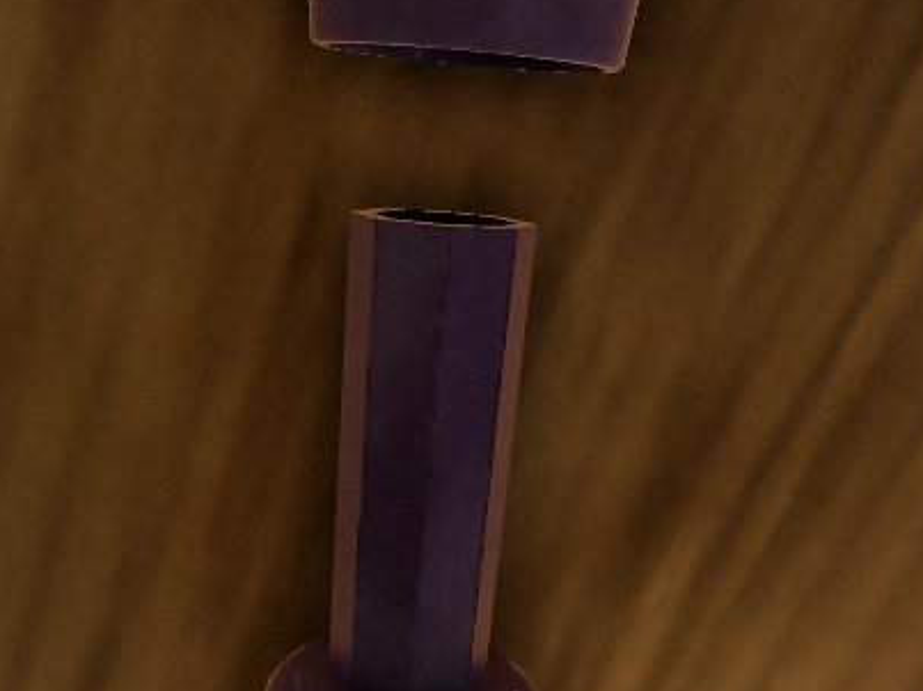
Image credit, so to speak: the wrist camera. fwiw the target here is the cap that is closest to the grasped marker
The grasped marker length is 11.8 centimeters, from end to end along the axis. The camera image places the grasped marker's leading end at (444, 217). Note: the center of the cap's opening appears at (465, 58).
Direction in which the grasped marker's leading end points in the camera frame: [0.07, -0.93, -0.37]
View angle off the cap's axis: 87 degrees
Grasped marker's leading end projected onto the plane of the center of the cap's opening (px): (460, 55)
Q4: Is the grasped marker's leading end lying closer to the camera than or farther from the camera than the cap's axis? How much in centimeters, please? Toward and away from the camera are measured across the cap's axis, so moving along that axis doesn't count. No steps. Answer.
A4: 0.20 cm closer
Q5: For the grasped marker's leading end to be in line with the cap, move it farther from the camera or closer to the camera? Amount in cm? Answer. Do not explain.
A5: 0.20 cm farther
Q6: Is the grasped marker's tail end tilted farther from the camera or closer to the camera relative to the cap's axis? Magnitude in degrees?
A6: 1 degree closer
